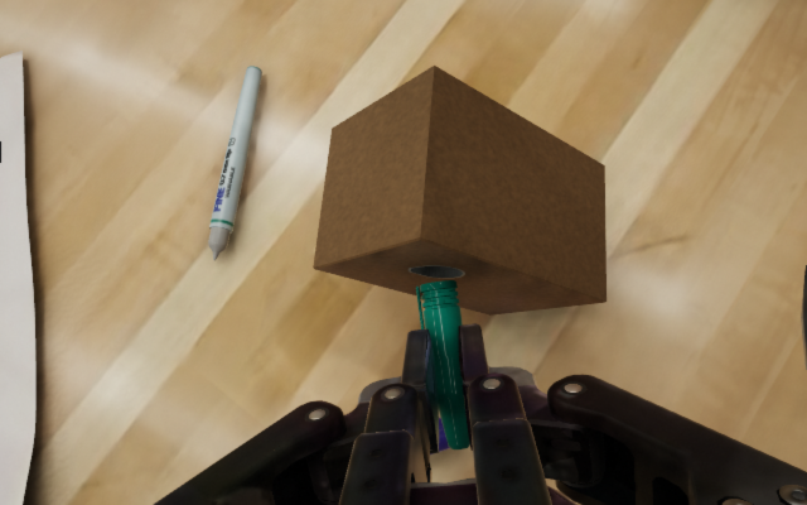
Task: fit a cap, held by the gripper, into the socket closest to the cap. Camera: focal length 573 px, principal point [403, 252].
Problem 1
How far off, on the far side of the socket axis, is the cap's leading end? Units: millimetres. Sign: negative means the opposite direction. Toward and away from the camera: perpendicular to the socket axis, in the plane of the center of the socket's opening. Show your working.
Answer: Leading end at [435, 283], socket at [436, 272]
Gap along the axis ≈ 3.8 mm
Pushed straight in, it lands at [436, 271]
Its miss has a component of 0.2 px closer to the camera
Scale that way ≈ 0.77 px/mm
Offset = 0.2 / 0.77 = 0.3 mm
Final answer: -0.3
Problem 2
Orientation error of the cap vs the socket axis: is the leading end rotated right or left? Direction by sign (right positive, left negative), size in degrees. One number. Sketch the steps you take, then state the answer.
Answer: Leading end at [435, 283]
50 mm back along its center line: [458, 441]
If it were straight, that would be at [423, 445]
The difference has a component of 35.4 px right
At about 3.28 px/mm, that's 35.4 / 3.28 = 10.8 mm
Its tail end leans asin(10.8 / 50) = 12° that way, so its leading end points left
Final answer: -12
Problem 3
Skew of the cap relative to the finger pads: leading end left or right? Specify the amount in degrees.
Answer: left, 2 degrees
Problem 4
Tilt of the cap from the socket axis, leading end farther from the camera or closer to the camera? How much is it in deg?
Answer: closer, 9 degrees
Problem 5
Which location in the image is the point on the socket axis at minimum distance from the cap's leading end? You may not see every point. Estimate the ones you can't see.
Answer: [435, 283]
